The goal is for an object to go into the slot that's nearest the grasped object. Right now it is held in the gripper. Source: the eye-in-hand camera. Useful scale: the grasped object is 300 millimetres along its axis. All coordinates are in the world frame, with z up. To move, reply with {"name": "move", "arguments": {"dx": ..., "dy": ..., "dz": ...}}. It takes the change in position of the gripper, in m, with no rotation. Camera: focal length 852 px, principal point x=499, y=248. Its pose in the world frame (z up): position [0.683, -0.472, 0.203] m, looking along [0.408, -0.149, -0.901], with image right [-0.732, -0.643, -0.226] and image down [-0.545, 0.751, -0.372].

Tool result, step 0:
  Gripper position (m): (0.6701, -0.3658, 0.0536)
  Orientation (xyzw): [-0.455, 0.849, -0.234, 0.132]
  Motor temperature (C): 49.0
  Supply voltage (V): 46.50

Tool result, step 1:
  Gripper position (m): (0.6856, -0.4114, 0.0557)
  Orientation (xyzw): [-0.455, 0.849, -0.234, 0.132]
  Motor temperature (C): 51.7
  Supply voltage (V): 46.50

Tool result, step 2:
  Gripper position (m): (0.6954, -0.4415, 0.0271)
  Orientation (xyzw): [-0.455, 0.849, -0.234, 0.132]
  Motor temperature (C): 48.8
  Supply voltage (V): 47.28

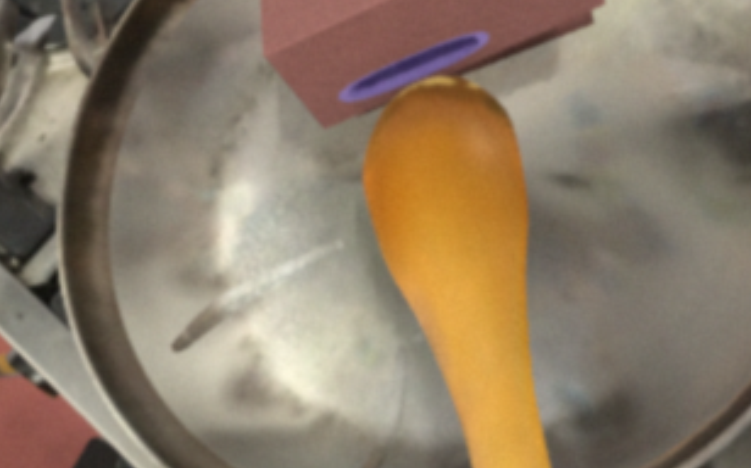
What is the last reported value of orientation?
[-0.455, 0.849, -0.234, 0.132]
